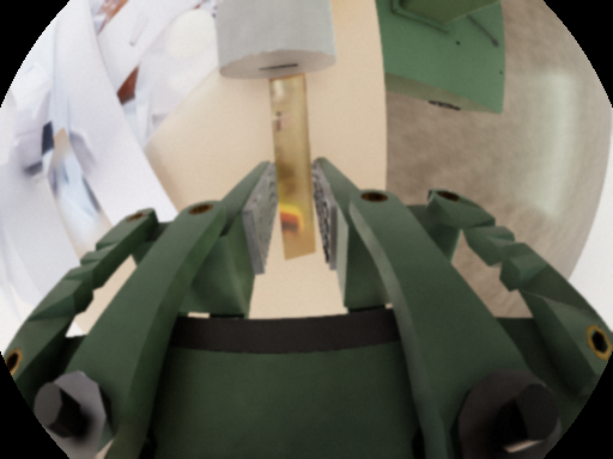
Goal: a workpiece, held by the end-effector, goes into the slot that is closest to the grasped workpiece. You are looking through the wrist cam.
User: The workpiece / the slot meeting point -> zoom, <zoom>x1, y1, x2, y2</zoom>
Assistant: <zoom>170, 0, 350, 180</zoom>
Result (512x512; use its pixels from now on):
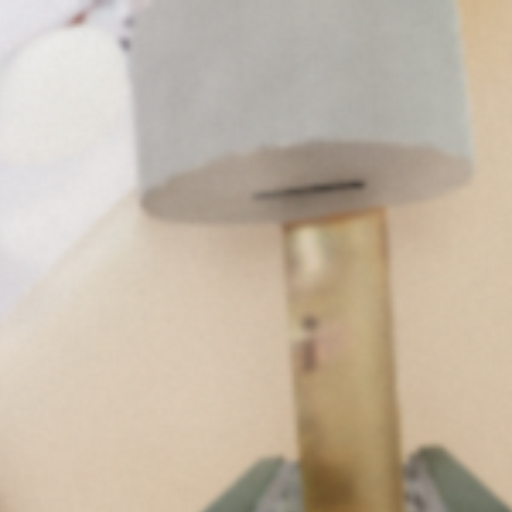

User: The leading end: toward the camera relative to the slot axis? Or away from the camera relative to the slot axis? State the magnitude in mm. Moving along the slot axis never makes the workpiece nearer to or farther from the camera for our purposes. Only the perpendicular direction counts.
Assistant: Can't tell exactly from this view: somewhere between 8.0 mm toward and 4.0 mm away. I'd look again from closer, or from another side.

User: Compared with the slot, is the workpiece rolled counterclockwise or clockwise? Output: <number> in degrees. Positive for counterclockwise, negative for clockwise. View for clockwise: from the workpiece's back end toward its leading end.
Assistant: 14

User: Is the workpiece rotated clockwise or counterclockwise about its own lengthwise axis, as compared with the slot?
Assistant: counterclockwise

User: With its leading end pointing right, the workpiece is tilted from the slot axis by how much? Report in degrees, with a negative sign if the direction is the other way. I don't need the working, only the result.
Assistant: 1
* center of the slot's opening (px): [308, 189]
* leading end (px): [334, 212]
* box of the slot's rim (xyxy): [251, 182, 364, 199]
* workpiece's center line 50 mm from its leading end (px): [353, 475]
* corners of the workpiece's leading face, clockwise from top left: [281, 218], [385, 205], [388, 208], [286, 220]
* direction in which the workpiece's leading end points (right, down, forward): [-0.06, -0.88, -0.47]
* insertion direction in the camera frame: [-0.08, -0.88, -0.46]
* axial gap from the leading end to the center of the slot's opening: 5.4 mm
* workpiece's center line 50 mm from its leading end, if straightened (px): [359, 474]
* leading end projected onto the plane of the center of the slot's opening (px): [331, 185]
